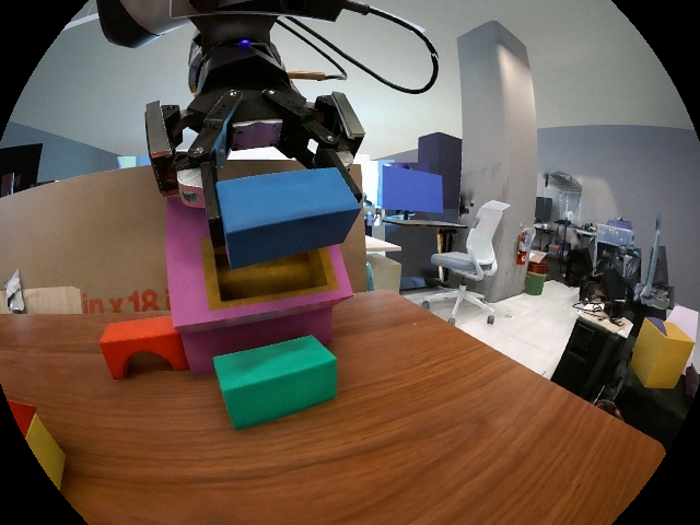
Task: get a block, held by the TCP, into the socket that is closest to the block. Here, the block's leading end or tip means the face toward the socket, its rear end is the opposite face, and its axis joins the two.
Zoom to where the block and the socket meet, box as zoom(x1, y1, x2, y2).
zoom(160, 180, 380, 400)
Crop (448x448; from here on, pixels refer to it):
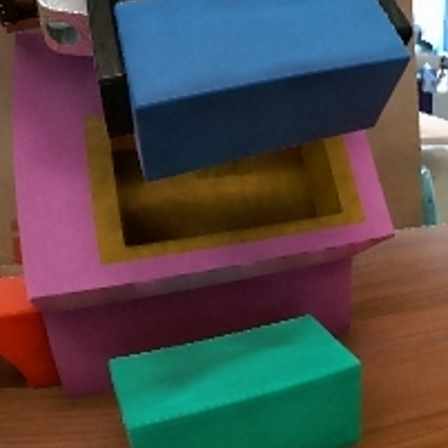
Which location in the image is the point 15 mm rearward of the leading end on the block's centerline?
(256, 67)
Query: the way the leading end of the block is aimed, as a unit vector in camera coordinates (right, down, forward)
[-0.32, 0.49, 0.81]
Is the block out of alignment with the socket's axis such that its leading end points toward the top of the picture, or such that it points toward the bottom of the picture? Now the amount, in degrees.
7° down
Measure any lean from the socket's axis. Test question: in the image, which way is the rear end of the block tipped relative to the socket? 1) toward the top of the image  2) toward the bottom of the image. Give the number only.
1
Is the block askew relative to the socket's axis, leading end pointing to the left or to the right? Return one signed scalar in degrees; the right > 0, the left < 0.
11
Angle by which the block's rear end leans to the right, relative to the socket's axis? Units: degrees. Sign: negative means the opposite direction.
-11
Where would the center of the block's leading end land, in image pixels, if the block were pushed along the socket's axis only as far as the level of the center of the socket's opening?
(228, 140)
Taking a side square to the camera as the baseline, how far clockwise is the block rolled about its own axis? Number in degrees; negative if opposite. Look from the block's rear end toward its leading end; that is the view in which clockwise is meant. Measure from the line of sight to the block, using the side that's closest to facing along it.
-26
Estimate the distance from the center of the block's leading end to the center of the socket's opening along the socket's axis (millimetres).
21.0
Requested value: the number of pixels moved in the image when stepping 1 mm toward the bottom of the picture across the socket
3.3
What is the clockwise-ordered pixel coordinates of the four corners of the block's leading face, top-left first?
(122, 86), (333, 47), (375, 128), (146, 184)
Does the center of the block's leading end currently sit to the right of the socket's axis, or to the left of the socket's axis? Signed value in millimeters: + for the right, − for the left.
-1.4
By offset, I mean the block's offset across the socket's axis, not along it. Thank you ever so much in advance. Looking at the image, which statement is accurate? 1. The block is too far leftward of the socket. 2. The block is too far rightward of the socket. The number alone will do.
1
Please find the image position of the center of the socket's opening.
(229, 172)
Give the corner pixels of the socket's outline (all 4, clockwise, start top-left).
(108, 127), (316, 113), (343, 213), (125, 247)
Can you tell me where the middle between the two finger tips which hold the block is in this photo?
(271, 101)
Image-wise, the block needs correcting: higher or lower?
Lower
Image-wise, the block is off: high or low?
High
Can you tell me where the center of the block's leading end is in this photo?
(249, 106)
